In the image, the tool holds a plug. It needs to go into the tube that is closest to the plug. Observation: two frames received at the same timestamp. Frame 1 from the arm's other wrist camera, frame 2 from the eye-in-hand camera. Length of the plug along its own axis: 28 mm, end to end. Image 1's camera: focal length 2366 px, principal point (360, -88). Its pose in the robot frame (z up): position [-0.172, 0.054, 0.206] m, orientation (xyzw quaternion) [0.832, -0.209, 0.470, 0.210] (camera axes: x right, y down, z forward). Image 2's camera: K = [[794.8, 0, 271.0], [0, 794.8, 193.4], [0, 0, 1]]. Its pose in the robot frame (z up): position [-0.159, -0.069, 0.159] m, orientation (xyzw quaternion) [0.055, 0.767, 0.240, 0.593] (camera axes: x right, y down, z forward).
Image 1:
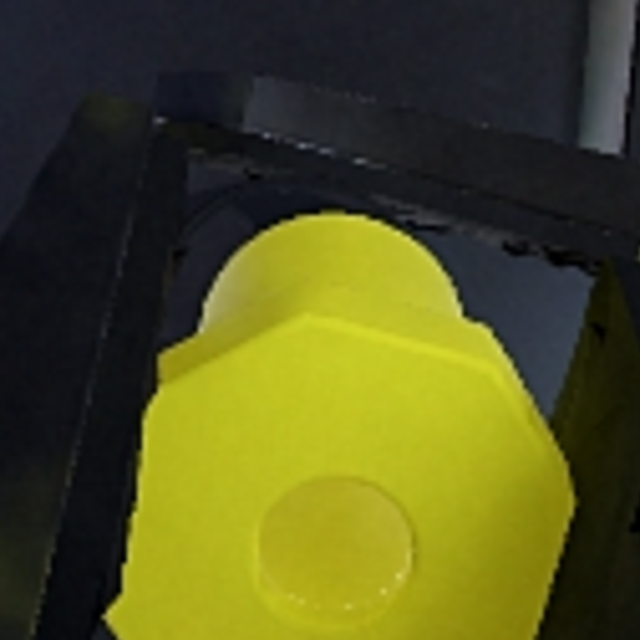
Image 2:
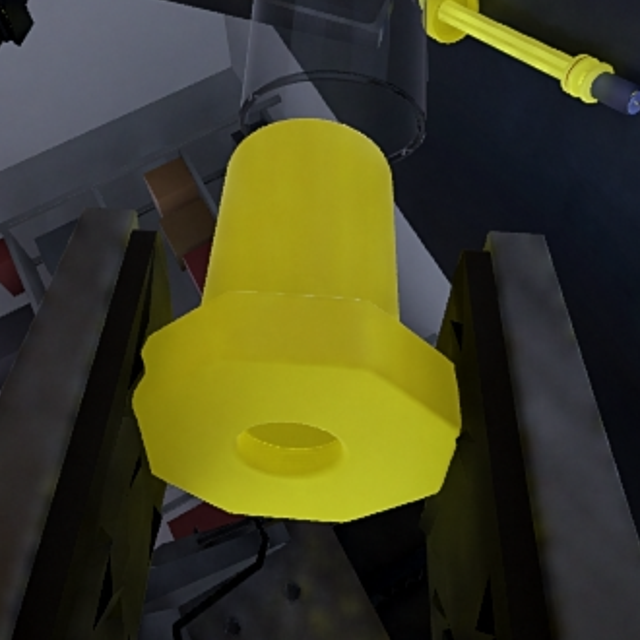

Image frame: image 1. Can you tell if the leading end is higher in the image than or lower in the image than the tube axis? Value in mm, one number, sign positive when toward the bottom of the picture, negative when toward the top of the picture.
0.6

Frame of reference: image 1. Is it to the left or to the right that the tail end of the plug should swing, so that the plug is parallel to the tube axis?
Right

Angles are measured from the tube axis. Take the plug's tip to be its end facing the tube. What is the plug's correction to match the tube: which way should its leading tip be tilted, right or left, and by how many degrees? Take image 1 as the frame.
Left, 5 degrees

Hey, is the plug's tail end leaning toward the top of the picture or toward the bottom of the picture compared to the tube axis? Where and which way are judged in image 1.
Down

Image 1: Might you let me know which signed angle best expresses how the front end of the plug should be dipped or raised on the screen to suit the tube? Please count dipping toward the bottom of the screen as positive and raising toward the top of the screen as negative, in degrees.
+19°
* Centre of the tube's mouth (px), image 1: (294, 324)
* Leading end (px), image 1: (332, 337)
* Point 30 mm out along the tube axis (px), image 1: (346, 350)
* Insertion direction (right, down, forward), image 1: [-0.12, 0.13, 0.99]
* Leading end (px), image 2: (308, 179)
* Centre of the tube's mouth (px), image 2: (331, 129)
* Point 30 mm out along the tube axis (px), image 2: (311, 436)
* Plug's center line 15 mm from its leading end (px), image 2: (300, 302)
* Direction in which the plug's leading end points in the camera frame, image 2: [0.08, -0.70, 0.71]
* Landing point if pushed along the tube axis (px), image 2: (312, 128)
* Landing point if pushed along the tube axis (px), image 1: (322, 333)

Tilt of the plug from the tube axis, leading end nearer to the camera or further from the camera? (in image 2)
Further
